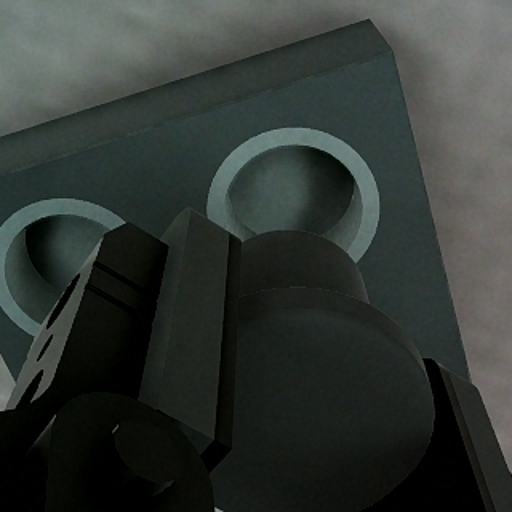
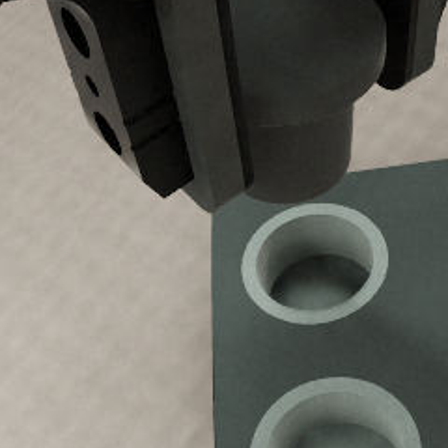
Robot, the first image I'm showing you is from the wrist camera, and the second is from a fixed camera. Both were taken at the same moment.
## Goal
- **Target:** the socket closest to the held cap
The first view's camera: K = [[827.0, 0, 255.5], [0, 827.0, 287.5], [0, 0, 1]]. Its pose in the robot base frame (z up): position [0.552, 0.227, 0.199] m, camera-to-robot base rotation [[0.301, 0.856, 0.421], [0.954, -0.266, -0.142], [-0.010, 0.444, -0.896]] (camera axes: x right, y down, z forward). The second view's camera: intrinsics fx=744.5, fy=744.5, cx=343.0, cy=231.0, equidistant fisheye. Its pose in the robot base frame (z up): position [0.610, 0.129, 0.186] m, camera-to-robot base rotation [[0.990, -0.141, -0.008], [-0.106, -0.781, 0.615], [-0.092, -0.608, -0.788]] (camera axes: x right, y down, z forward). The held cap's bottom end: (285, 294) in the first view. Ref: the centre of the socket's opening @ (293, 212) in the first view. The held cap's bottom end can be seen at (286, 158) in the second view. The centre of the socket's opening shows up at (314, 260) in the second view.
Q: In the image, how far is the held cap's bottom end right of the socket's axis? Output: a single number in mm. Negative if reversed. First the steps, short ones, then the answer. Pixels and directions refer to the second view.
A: Leading end at (286, 158), socket at (314, 260)
Gap along the axis ≈ 31.6 mm
Pushed straight in, it lands at (310, 268)
Its miss has a component of 5.0 px left
Scale that way ≈ 5.05 px/mm
Offset = 5.0 / 5.05 = 1.0 mm
Answer: -1.0
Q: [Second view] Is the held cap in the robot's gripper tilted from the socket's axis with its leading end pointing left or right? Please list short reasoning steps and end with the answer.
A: Leading end at (286, 158)
20 mm back along its center line: (279, 65)
If it were straight, that would be at (266, 65)
The difference has a component of 13.0 px right
At about 6.89 px/mm, that's 13.0 / 6.89 = 1.9 mm
Its rear end leans asin(1.9 / 20) = 5° that way, so its leading end points left
Answer: left
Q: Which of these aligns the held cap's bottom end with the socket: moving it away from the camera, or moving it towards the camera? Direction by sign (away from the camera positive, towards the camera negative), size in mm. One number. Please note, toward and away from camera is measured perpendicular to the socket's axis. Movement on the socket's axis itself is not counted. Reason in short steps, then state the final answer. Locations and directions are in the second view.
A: The second view: leading end at (286, 158), socket at (314, 260)
The first view: leading end at (285, 294), socket at (293, 212)
Let g be the gap along the axis, d the offset away from the second view's camera, and s the offset to the right in the second view
s ≈ -1.0 mm
In the second view it looks 17.3 mm out along the axis: 0.59 g + 0.81 d = 17.3
In the first view it looks -2.0 mm across the axis (right is positive): 0.96 d + 0.3 s = -2.0
Solving: g = 31.8 mm, d = -1.8 mm
Answer: 1.8
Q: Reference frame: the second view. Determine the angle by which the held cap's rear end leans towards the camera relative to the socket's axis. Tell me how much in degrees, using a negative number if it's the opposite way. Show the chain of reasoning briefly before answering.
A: Leading end at (286, 158)
20 mm back along its center line: (279, 65)
If it were straight, that would be at (266, 65)
The difference has a component of 2.1 px towards the camera
At about 4.24 px/mm, that's 2.1 / 4.24 = 0.5 mm
Its rear end leans asin(0.5 / 20) = 1° that way, so its leading end points away from the camera
Answer: 1
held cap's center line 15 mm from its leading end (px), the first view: (290, 360)
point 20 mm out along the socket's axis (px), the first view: (297, 260)
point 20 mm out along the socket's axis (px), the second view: (300, 195)
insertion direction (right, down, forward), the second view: [0.09, 0.61, 0.79]
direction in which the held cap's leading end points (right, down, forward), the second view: [0.00, 0.61, 0.79]
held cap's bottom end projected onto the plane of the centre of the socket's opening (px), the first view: (281, 210)
